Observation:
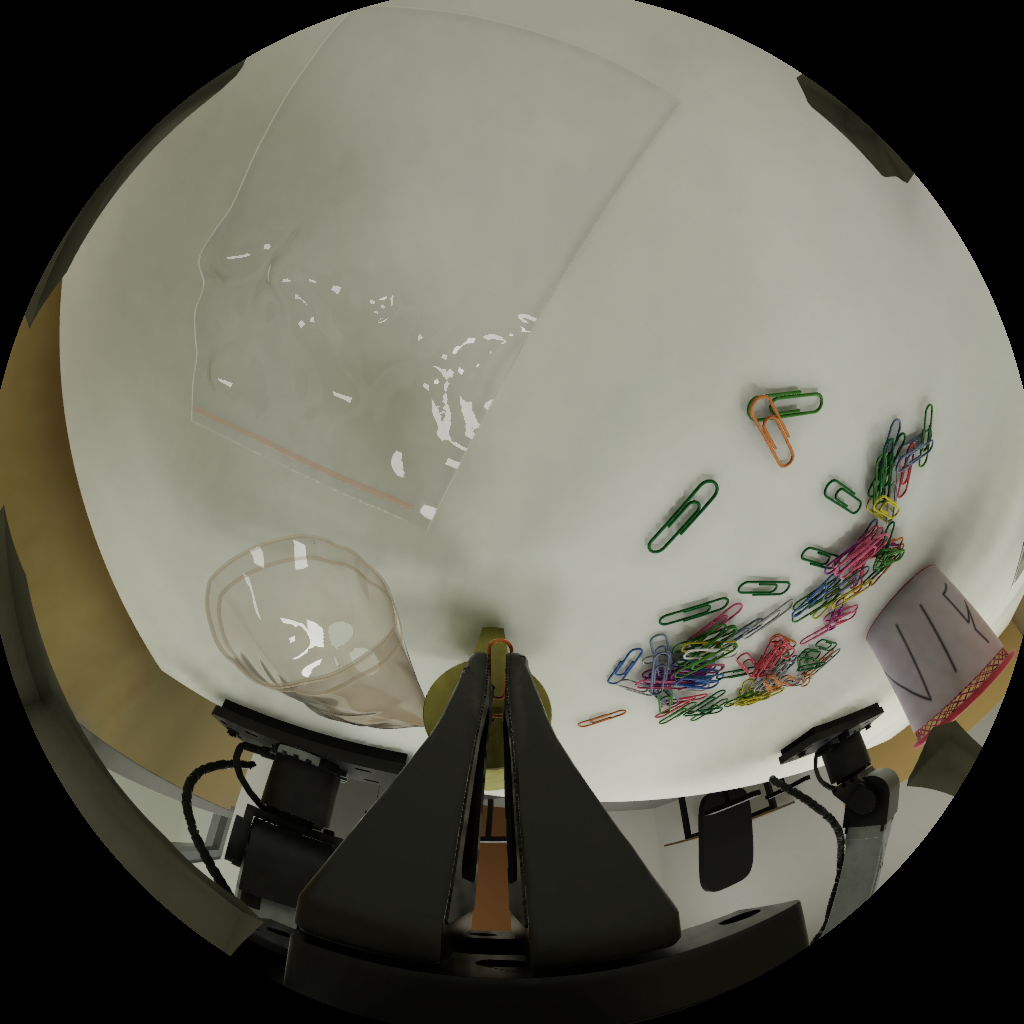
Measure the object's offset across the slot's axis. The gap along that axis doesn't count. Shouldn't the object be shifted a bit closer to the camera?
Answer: No

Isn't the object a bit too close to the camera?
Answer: Yes

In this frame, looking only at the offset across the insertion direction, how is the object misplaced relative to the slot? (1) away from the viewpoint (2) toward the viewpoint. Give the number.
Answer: 2

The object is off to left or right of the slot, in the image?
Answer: Right

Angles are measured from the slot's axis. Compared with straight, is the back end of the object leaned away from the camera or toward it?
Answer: Away from the camera
